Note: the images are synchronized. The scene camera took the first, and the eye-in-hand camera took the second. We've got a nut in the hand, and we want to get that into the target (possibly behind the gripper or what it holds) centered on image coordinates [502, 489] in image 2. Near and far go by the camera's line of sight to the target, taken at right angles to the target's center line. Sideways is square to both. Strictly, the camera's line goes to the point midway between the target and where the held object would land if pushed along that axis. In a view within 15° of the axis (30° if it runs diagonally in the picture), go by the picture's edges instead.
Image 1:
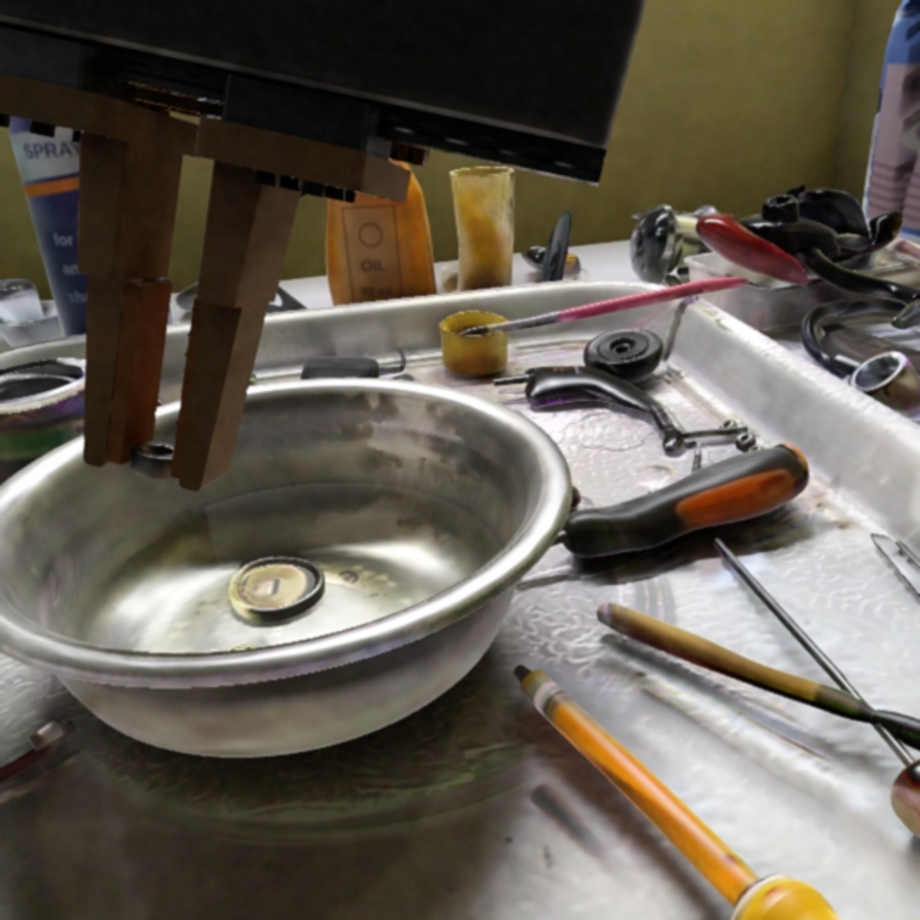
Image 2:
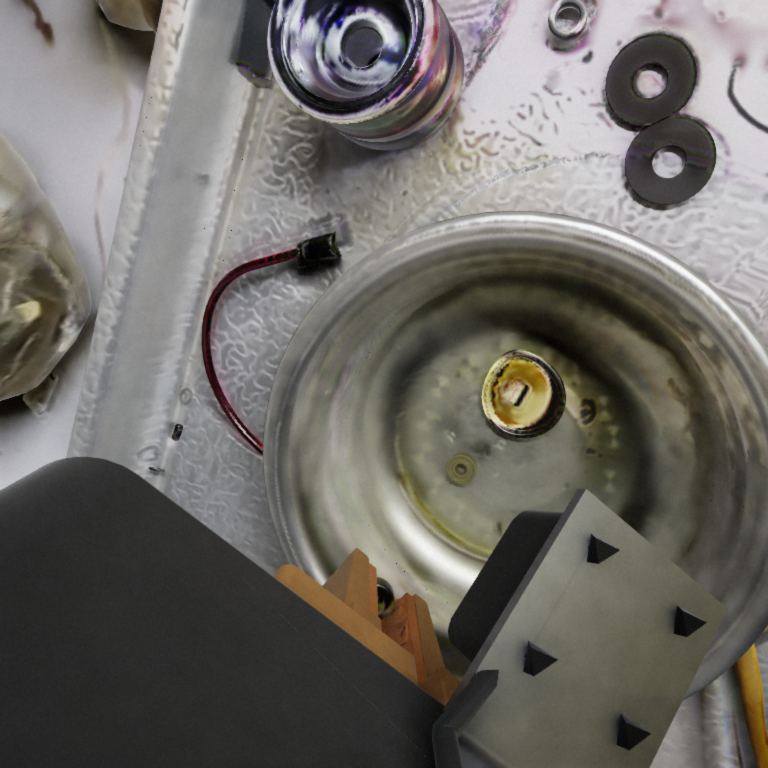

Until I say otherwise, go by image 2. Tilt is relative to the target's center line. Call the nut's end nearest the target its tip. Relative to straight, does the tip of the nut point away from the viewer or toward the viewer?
away
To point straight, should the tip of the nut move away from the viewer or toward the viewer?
toward
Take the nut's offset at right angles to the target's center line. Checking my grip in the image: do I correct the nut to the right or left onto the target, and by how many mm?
Right, 16.1 mm
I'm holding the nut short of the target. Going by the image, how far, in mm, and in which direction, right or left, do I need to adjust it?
16.1 mm, right
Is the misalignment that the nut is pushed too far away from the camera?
Yes
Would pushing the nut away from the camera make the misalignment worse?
Yes
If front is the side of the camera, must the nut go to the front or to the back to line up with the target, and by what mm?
To the front, 33.8 mm.
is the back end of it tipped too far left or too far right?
right
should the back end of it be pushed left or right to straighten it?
left
